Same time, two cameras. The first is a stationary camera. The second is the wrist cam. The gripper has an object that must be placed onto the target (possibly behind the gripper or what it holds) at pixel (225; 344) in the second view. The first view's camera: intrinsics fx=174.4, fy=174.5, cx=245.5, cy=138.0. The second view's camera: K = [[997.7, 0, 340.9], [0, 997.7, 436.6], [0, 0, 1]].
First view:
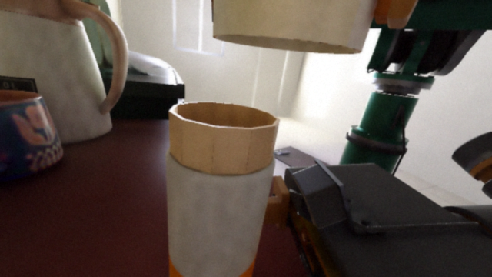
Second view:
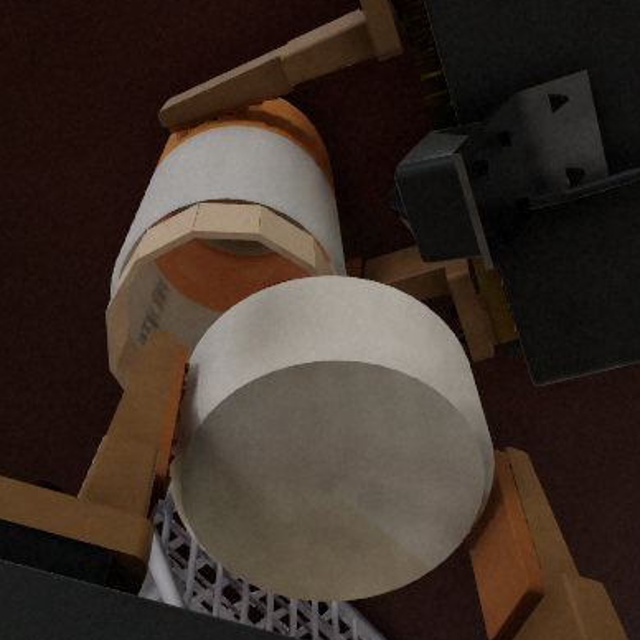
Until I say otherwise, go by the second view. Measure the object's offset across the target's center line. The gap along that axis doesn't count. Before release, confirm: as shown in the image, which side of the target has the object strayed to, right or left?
Right

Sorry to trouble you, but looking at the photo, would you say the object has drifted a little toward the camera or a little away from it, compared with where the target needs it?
toward

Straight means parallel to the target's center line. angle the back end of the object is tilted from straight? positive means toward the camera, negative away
-5°

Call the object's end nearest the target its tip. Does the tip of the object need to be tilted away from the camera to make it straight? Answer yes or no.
yes

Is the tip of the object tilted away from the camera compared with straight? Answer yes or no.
no
